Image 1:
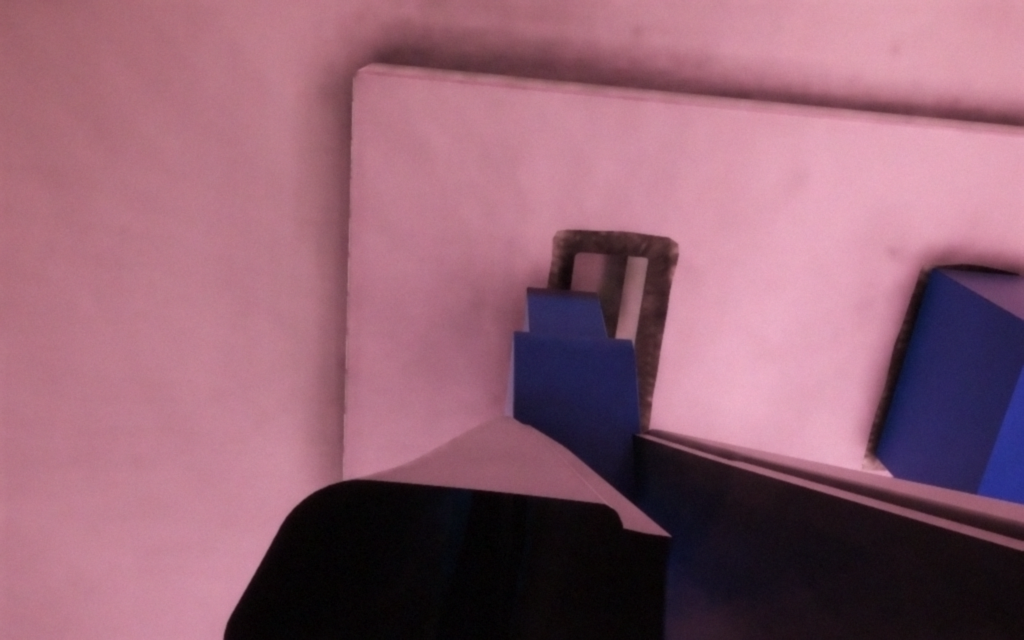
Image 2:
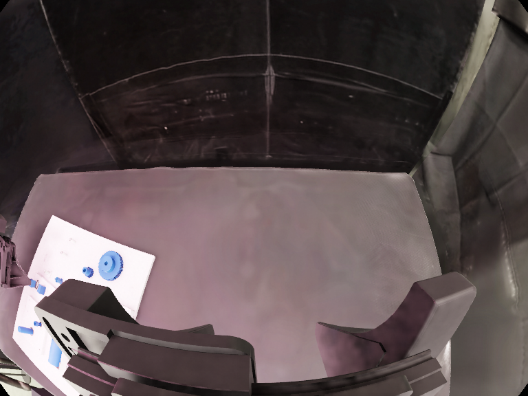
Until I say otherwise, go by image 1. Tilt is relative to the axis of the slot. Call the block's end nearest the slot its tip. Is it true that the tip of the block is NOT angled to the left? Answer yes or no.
yes
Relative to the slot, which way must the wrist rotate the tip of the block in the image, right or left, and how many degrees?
Left, 4 degrees
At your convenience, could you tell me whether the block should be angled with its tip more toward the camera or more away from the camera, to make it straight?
Away
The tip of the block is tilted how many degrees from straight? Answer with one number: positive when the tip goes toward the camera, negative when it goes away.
+7°
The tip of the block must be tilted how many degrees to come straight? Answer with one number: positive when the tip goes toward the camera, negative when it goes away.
-7°
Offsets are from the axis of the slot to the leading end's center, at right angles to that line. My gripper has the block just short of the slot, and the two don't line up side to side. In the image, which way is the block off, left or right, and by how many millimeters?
Left, 5 mm
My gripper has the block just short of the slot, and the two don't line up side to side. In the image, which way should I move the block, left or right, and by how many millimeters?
Right, 5 mm
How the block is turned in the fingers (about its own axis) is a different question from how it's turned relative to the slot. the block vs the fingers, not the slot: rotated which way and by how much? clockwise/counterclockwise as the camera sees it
counterclockwise, 2°
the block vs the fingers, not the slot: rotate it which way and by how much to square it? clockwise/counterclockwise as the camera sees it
clockwise, 2°
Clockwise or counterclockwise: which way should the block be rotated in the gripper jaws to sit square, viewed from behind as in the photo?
Clockwise
